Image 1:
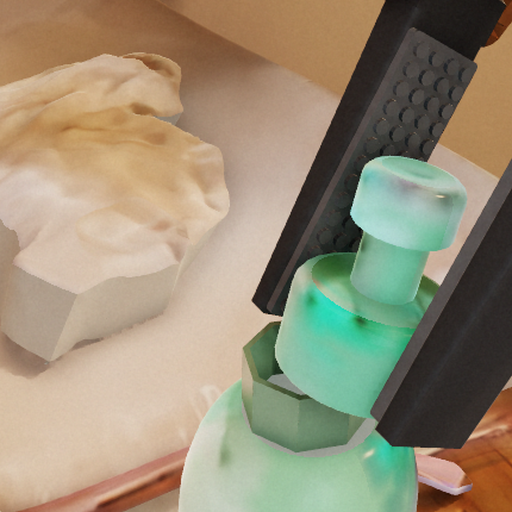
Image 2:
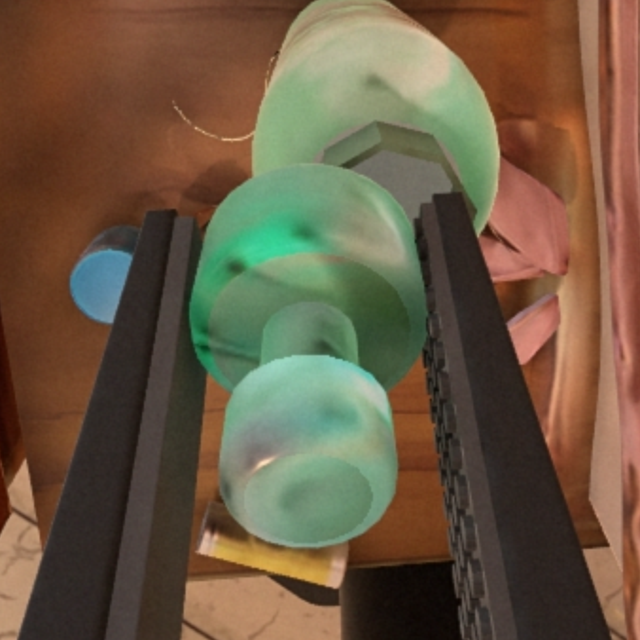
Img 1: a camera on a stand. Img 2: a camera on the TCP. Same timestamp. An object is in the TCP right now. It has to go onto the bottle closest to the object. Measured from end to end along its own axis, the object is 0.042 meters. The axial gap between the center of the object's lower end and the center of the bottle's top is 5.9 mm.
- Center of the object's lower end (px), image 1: [357, 367]
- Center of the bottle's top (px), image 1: [308, 355]
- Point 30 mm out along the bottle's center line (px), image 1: [316, 233]
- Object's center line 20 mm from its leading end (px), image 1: [384, 279]
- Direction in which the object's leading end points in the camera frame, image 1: [-0.25, 0.89, 0.39]
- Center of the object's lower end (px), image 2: [309, 254]
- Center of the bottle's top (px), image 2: [392, 222]
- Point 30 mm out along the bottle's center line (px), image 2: [416, 311]
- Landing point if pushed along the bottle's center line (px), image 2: [310, 239]
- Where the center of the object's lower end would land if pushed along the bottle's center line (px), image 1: [354, 390]
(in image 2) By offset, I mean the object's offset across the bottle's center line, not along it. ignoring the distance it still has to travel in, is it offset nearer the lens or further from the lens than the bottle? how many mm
further from the lens, 1 mm
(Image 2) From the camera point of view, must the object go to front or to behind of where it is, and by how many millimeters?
To front, 1 mm
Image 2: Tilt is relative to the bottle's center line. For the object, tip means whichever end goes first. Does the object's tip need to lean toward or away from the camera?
It needs to lean away from the camera.
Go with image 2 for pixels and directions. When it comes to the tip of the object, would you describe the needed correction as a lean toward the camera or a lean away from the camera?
Away
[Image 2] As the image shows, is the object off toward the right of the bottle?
No
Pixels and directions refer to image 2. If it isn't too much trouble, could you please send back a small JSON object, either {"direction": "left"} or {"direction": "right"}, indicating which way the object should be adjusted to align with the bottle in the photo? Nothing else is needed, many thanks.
{"direction": "right"}
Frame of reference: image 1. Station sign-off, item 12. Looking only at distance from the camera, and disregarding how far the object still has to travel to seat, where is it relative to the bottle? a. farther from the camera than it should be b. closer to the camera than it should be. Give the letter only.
b
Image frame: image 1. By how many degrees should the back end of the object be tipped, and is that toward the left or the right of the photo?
10°, toward the left.
